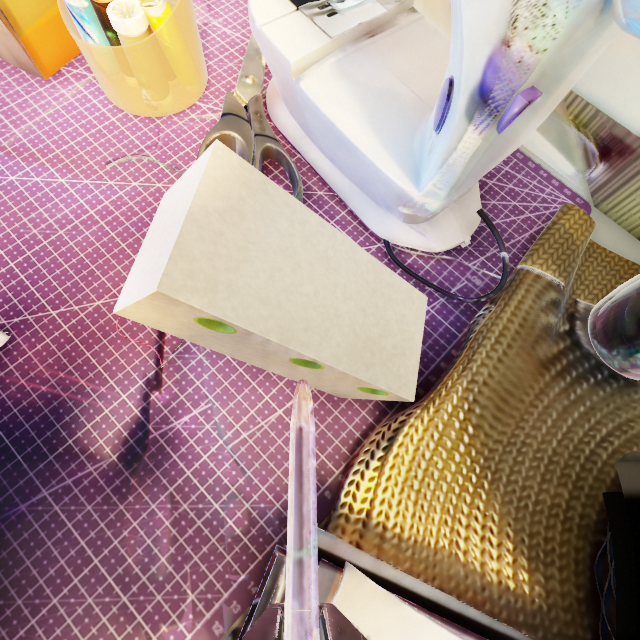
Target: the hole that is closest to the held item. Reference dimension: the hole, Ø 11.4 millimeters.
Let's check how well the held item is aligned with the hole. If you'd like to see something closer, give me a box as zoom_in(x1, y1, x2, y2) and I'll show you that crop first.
zoom_in(240, 340, 370, 470)
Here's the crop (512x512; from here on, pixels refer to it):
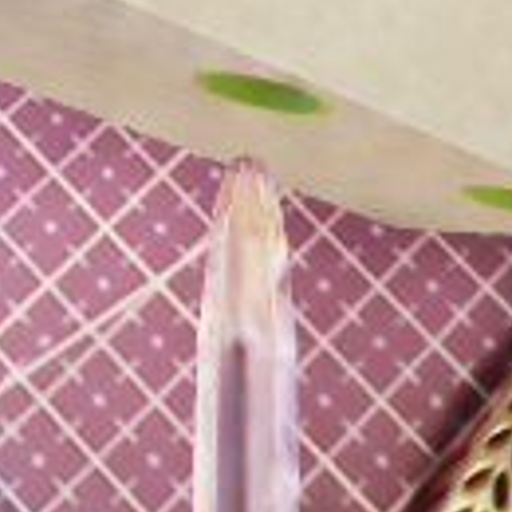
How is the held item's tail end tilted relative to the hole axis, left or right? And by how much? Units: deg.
Right, 11.2 deg
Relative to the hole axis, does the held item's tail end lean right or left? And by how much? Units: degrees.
Right, 11.2 deg
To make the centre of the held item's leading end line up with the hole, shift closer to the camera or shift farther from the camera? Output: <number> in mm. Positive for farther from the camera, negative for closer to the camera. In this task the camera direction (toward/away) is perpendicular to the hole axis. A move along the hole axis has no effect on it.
0.0
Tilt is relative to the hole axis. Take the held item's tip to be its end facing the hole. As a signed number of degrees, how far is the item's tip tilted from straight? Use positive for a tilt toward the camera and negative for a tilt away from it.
-21.9°
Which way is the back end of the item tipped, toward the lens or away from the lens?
Toward the lens
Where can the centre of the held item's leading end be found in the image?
(247, 155)
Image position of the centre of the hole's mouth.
(262, 94)
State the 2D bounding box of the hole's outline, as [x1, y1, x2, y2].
[202, 74, 322, 112]
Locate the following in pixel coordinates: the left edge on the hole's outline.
(202, 80)
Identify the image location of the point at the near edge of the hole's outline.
(265, 80)
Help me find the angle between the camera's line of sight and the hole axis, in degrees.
77.6 deg
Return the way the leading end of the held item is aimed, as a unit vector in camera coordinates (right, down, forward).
[-0.03, -0.76, 0.65]
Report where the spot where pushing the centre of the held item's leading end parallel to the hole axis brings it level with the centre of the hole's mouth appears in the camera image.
(262, 93)
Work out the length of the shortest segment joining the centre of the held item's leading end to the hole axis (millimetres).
0.0 mm
